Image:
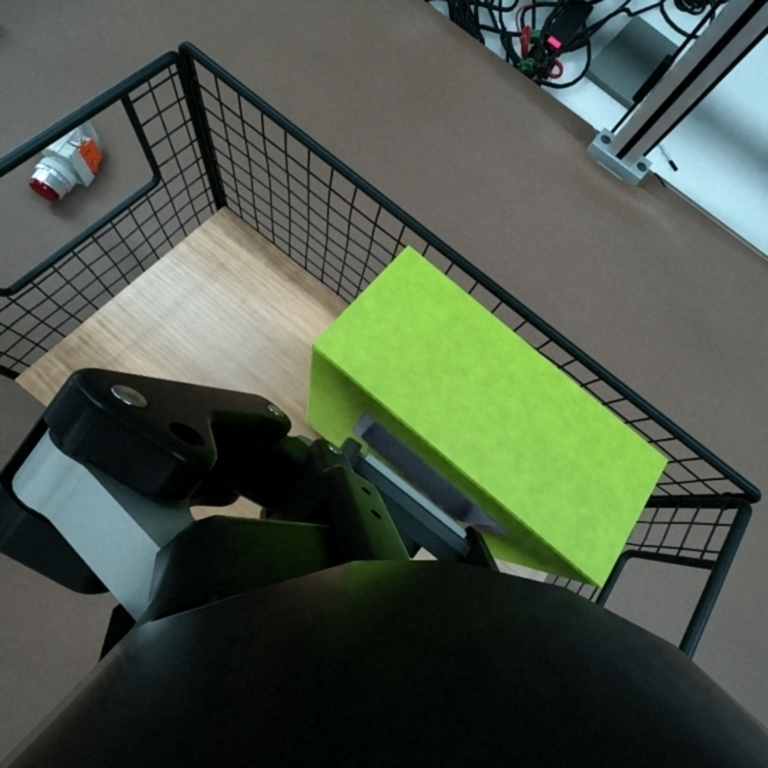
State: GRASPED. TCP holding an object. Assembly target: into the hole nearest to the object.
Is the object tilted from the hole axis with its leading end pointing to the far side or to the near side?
Near side

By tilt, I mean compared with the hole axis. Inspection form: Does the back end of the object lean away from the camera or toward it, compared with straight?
The back end leans 12° away from the camera.

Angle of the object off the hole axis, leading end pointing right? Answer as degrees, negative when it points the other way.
1

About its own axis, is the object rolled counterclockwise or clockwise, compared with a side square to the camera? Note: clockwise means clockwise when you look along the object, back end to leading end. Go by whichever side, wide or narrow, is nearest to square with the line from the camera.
Clockwise

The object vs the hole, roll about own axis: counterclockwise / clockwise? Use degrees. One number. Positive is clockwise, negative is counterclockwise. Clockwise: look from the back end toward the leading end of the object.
1

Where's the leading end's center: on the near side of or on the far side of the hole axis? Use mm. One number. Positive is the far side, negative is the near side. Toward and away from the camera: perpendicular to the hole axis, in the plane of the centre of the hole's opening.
4.2

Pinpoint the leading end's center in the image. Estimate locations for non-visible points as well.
(413, 487)

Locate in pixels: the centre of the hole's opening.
(421, 476)

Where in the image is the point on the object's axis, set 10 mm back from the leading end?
(397, 509)

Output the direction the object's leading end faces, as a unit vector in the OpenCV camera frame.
[0.62, -0.77, 0.12]

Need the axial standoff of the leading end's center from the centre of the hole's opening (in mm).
4.2 mm

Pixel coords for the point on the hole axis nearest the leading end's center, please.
(415, 485)

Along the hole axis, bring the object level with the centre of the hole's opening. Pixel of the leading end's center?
(420, 478)
